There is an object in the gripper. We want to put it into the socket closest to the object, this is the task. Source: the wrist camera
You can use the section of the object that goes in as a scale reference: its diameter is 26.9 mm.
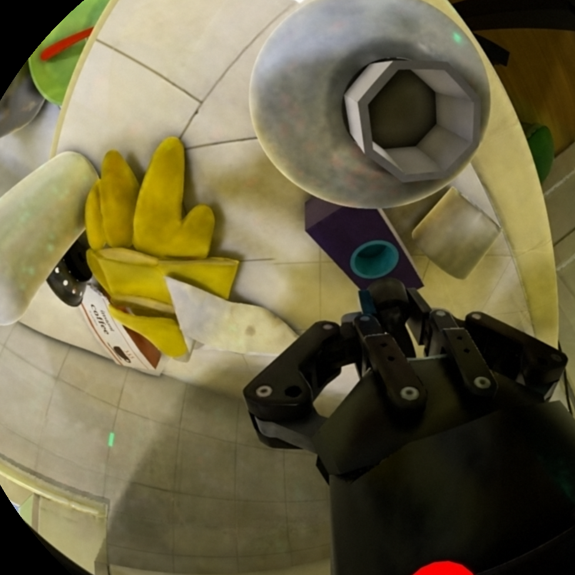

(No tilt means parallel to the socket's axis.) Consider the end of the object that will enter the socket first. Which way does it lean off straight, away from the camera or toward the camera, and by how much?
Away from the camera, 7°

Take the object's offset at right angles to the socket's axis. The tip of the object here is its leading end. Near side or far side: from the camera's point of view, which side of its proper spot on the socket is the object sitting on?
Far side

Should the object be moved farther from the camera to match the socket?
No

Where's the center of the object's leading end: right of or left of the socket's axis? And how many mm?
0.3 mm right

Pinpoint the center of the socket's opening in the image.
[374, 260]

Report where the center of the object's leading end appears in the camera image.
[385, 292]

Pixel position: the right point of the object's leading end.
[404, 287]

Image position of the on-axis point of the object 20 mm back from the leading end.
[390, 314]

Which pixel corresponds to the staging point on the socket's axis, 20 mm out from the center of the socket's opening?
[380, 279]

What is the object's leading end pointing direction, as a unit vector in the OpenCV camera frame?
[-0.03, -0.65, 0.76]

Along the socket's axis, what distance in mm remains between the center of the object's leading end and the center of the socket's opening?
28.1 mm

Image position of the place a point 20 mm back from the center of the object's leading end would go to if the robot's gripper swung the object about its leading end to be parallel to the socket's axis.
[392, 316]

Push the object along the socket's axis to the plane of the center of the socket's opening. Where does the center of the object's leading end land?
[376, 265]
